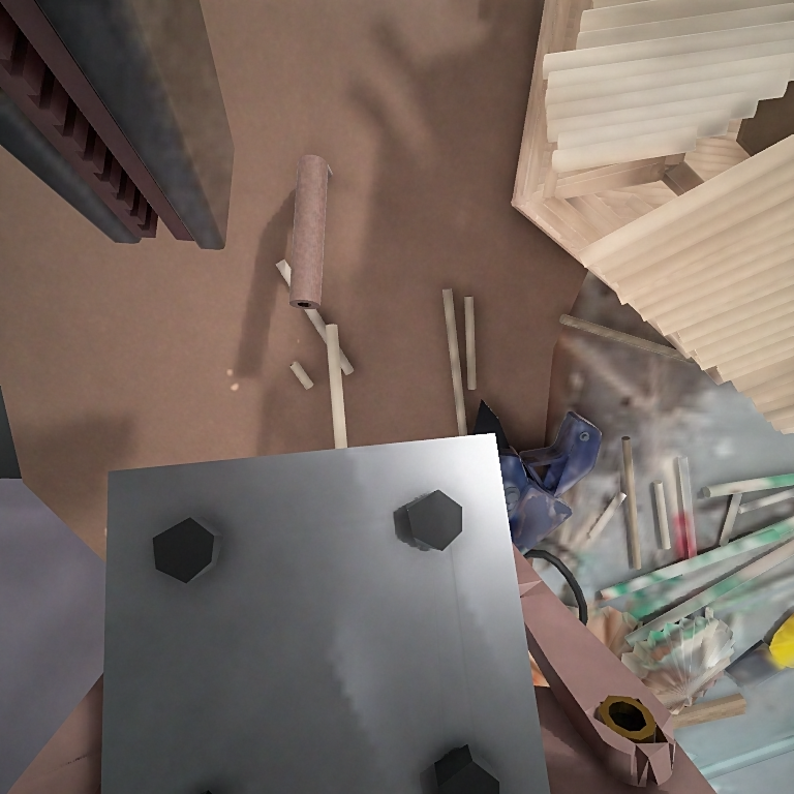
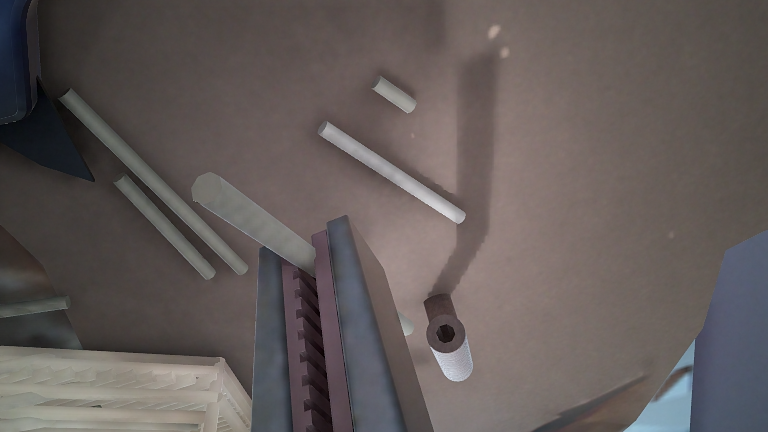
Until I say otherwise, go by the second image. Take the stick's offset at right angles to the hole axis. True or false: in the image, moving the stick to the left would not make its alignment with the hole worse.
False

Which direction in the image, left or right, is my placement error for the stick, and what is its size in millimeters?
Left, 10.2 mm

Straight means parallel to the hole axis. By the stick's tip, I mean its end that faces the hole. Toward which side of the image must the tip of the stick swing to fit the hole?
Left

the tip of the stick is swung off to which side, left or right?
right

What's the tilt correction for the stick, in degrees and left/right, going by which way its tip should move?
7° left

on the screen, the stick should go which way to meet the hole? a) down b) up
a

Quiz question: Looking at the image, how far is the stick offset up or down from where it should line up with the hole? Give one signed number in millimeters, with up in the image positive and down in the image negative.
+0.7 mm

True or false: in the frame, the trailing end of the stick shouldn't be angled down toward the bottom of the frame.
True
